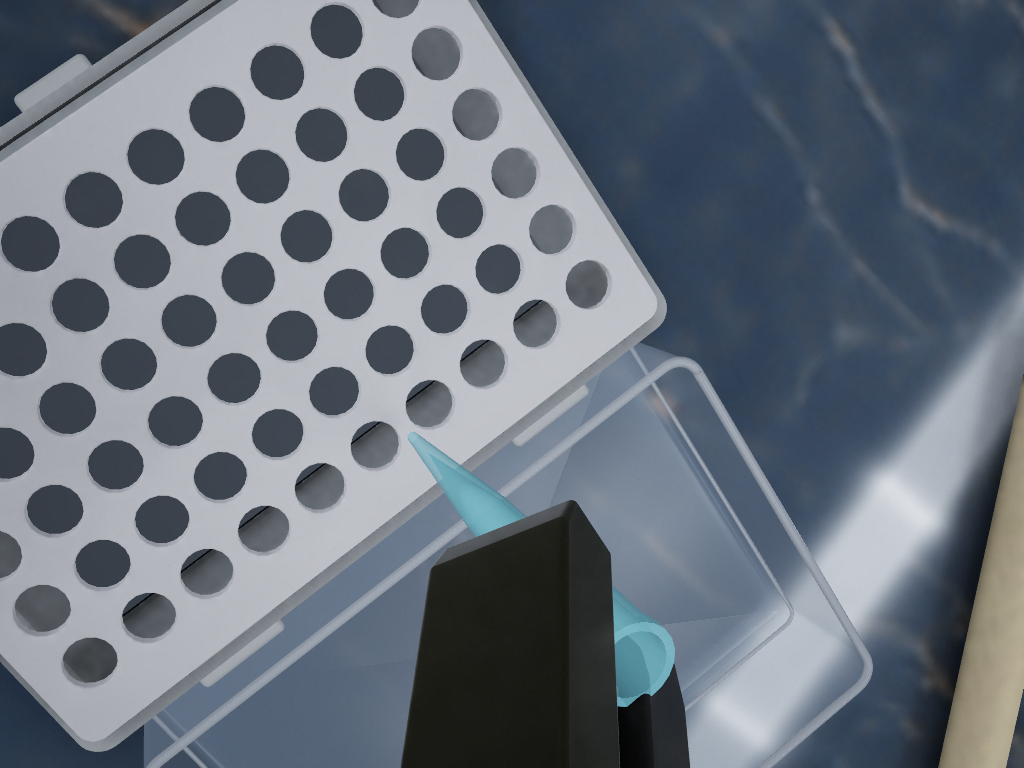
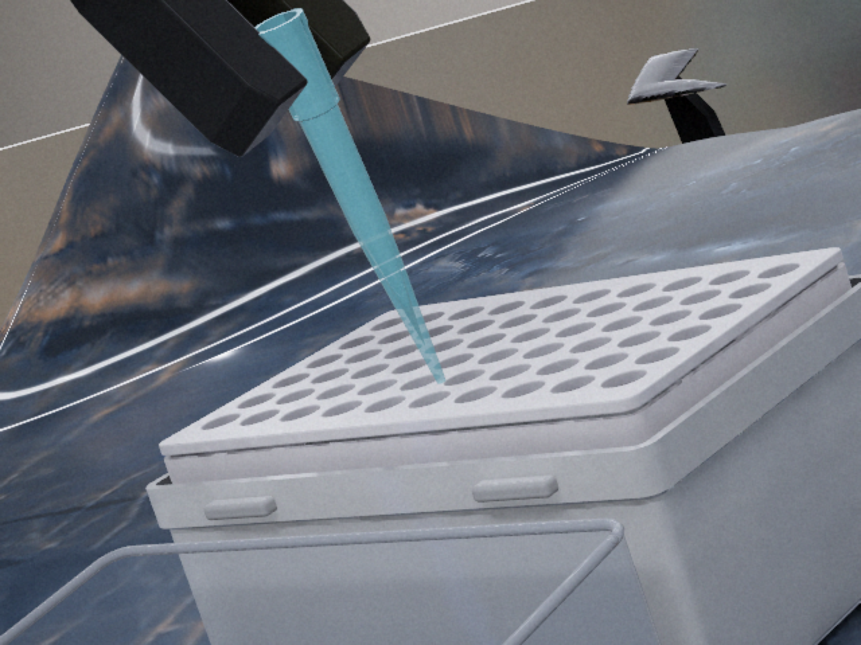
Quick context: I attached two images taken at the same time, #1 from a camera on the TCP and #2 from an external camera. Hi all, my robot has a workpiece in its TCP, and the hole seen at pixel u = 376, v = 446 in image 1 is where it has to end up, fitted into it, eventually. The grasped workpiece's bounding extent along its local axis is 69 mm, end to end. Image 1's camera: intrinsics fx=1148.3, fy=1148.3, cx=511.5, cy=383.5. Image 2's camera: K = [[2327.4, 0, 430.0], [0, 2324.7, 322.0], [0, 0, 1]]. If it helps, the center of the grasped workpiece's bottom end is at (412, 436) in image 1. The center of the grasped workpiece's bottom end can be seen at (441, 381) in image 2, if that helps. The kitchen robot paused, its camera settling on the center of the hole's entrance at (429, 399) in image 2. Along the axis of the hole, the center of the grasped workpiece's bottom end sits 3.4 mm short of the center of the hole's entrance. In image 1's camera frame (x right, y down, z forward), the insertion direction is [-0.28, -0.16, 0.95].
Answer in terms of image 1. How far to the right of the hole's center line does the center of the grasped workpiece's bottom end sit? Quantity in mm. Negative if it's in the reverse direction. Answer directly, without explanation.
5.0

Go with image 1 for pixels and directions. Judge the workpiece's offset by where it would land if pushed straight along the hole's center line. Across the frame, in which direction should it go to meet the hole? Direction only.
left

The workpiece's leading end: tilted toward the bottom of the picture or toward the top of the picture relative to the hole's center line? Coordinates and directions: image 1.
up

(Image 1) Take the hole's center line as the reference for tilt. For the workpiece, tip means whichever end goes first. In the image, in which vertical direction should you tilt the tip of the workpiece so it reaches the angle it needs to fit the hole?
Down
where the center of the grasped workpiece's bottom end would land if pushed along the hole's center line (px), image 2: (447, 399)
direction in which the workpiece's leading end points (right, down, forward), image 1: [-0.40, -0.28, 0.87]

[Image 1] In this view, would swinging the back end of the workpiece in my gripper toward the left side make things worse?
No

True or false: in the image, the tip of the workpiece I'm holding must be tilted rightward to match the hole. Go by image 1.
True

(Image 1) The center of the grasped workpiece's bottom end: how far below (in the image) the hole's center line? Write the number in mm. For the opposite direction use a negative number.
-1.9
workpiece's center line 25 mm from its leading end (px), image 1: (472, 497)
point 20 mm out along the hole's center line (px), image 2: (394, 292)
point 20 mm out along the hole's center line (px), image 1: (400, 476)
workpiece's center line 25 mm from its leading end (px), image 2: (384, 256)
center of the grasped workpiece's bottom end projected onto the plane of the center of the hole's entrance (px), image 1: (408, 432)
